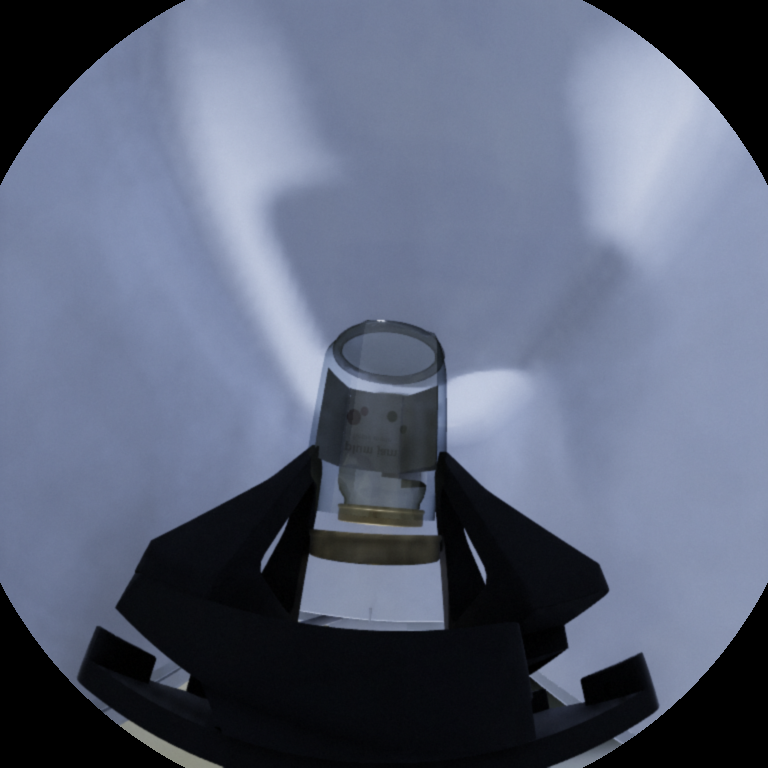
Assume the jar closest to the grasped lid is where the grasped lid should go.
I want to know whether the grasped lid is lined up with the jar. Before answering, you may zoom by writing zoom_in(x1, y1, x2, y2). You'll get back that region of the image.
zoom_in(260, 380, 510, 630)
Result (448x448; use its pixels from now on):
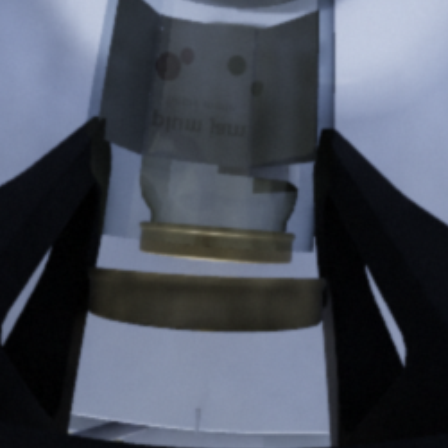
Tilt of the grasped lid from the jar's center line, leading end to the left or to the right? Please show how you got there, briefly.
Leading end at (206, 276)
10 mm back along its center line: (204, 323)
If it were straight, that would be at (202, 323)
The difference has a component of 1.8 px to the right
At about 4.99 px/mm, that's 1.8 / 4.99 = 0.4 mm
Its rear end leans asin(0.4 / 10) = 2° that way, so its leading end points to the left
Answer: Left
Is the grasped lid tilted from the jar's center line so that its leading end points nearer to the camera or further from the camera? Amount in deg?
4° further
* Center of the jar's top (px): (205, 246)
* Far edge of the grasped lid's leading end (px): (206, 277)
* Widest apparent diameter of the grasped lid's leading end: 238 px
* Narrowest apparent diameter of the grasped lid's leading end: 6 px
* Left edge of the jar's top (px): (99, 234)
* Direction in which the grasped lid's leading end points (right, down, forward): [0.04, -0.87, 0.49]
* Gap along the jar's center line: 6.4 mm
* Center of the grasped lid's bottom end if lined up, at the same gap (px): (202, 278)
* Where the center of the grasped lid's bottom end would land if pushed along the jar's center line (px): (209, 246)
